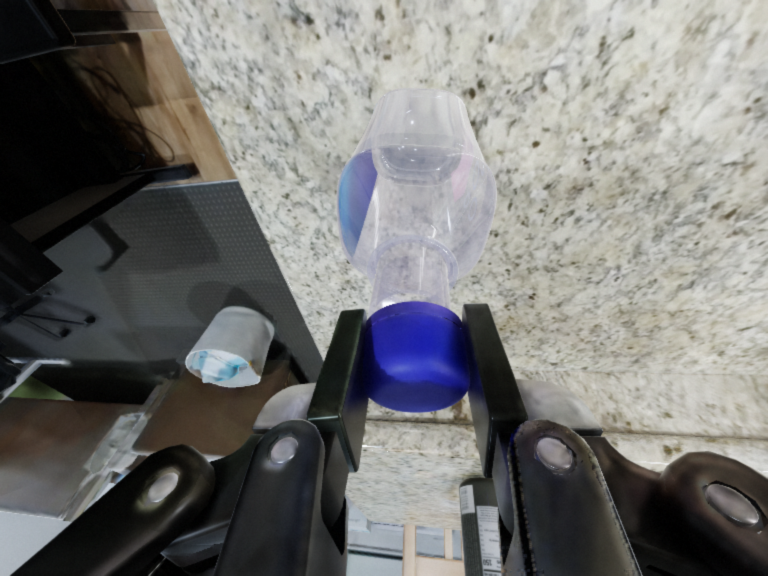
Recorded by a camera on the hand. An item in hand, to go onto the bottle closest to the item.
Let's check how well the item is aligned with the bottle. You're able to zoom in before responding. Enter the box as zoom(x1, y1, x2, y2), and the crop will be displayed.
zoom(300, 210, 500, 410)
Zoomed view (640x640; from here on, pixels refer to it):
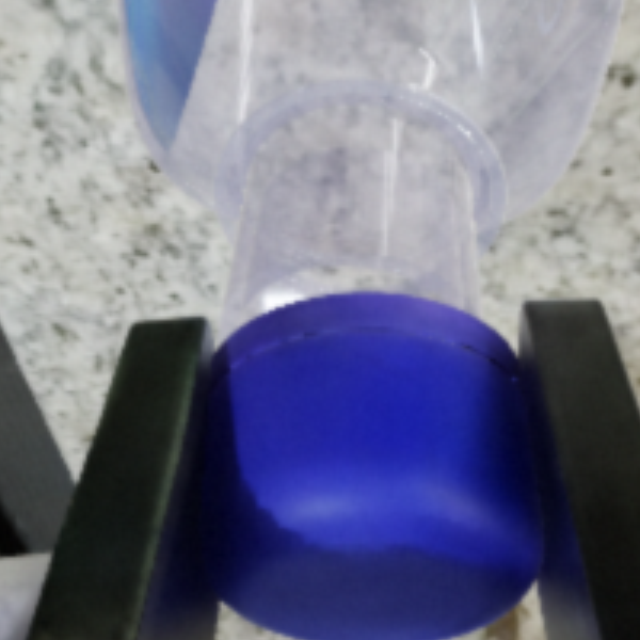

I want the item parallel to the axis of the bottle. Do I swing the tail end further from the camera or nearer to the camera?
Nearer

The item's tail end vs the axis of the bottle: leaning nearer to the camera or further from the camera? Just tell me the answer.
Further

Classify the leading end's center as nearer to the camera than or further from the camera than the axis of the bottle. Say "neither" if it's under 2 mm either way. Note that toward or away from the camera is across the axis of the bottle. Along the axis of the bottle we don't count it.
Further

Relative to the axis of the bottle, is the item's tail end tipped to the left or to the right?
Right

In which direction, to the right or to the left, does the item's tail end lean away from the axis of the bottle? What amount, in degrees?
4° right

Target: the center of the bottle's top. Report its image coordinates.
(349, 347)

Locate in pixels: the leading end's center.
(361, 390)

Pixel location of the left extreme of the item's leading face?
(205, 389)

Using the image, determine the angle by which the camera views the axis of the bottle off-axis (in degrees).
49

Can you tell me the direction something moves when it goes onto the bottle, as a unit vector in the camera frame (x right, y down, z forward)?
[0.10, -0.68, 0.72]

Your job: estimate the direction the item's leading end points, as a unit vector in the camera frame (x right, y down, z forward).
[0.04, -0.74, 0.67]

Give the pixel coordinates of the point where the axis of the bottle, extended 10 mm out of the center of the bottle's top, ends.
(344, 434)

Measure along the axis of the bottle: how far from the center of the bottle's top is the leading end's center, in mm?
1.5 mm

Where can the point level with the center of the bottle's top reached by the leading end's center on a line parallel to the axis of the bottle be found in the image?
(362, 379)

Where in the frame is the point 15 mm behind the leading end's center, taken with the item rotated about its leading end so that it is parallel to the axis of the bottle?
(356, 530)
